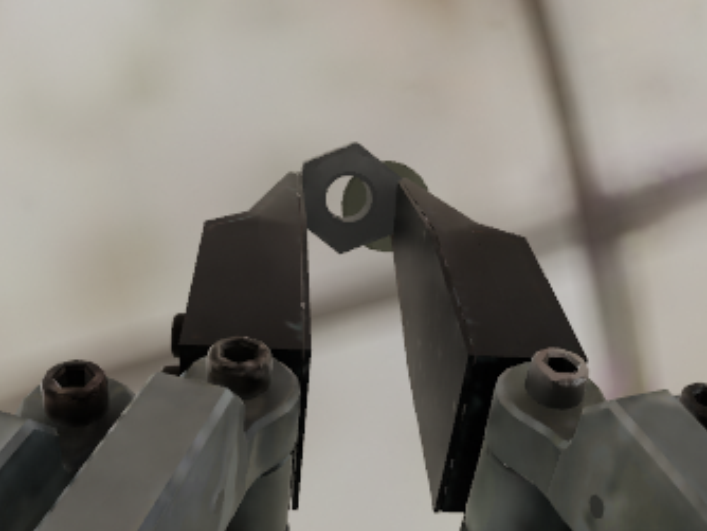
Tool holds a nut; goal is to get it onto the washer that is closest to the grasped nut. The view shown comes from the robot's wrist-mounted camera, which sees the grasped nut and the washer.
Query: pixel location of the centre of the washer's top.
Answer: [388, 206]
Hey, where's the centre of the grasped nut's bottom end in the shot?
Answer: [344, 194]
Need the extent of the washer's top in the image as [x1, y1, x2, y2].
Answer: [343, 161, 431, 252]
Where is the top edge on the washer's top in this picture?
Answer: [388, 160]
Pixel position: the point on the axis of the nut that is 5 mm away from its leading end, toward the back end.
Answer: [347, 197]
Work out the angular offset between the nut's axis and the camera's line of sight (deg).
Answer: 7°
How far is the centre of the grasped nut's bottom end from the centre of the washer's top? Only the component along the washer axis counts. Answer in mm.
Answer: 10 mm
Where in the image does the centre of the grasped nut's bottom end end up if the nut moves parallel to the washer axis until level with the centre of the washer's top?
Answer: [332, 195]
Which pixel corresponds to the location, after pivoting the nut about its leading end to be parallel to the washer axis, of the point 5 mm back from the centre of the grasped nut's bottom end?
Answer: [351, 194]
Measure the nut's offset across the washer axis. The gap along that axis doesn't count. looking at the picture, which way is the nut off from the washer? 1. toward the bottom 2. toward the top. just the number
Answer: 2
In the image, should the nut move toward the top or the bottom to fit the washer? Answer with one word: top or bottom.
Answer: bottom
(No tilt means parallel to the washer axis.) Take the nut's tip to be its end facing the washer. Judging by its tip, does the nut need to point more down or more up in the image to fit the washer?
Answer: down
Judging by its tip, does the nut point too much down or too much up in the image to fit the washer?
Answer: up
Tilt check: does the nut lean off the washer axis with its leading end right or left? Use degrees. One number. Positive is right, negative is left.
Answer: 8
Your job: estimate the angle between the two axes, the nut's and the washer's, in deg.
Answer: 9°
